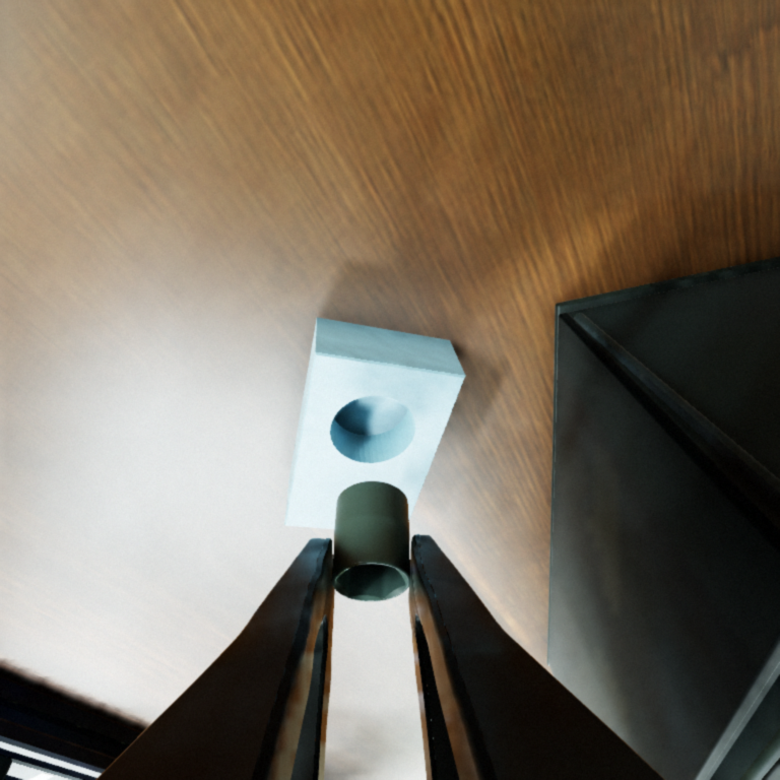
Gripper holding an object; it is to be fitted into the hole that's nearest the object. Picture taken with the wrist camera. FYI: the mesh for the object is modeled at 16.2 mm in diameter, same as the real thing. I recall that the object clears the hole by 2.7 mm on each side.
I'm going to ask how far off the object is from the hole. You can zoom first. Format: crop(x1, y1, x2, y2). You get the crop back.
crop(270, 350, 580, 660)
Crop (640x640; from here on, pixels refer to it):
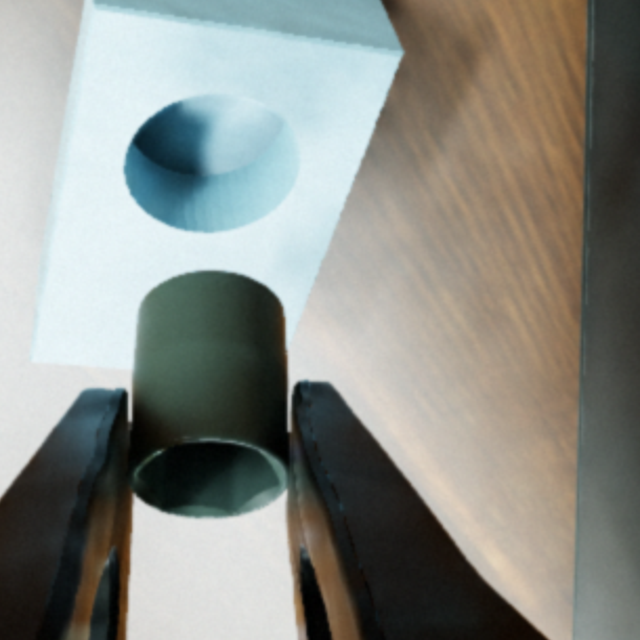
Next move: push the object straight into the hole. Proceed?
No. Tilt the object's rear end 5 deg right and 5 deg closer to the camera, pivoting on its leading end. Shift the object 2 mm right and 6 mm closer to the camera. Then push it straight in.
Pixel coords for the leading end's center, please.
(211, 314)
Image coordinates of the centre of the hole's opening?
(213, 166)
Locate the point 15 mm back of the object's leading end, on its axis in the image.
(209, 441)
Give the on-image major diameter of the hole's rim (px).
177 px
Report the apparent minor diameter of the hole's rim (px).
137 px
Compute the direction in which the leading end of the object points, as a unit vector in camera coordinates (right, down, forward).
[-0.02, -0.64, 0.77]
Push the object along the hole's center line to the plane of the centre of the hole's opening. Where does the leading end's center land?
(200, 206)
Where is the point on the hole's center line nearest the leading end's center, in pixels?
(226, 273)
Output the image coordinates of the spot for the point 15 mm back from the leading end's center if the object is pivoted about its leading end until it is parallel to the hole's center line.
(223, 432)
